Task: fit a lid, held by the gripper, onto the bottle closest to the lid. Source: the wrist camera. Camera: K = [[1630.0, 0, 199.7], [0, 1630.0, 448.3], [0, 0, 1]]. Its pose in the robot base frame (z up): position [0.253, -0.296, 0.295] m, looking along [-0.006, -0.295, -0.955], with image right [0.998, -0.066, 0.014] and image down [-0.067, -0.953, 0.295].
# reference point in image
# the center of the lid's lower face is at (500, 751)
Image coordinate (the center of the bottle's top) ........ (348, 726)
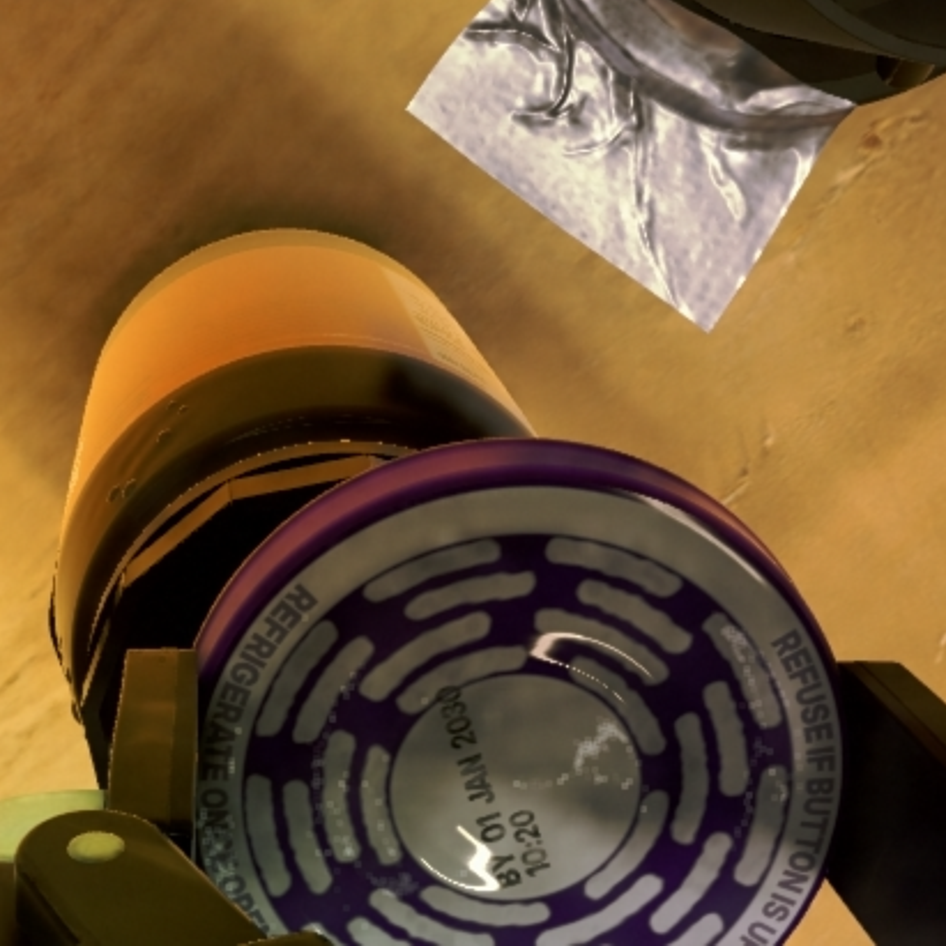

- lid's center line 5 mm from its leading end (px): (509, 774)
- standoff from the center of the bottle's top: 16.1 mm
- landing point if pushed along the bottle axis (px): (472, 682)

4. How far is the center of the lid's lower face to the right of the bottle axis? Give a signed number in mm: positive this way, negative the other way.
+14.6

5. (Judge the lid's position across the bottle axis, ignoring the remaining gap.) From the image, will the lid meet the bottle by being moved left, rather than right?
Yes

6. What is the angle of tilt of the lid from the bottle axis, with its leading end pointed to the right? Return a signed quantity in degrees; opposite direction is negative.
+0.6

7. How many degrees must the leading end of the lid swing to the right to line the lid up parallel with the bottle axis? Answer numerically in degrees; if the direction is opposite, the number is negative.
-0.6

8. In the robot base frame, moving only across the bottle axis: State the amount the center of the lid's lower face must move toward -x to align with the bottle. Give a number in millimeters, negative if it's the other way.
+14.0

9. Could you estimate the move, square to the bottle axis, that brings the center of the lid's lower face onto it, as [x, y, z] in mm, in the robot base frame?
[-14.0, -4.5, 0.0]

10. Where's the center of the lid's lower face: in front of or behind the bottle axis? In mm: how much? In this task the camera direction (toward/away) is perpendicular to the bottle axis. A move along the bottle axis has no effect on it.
1.0 mm in front

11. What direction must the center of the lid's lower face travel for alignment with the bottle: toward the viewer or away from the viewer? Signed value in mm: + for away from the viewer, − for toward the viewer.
+1.0

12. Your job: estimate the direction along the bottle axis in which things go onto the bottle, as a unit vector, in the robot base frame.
[0.00, 0.00, -1.00]

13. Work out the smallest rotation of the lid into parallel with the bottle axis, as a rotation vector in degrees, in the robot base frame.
[1, 1, 0]
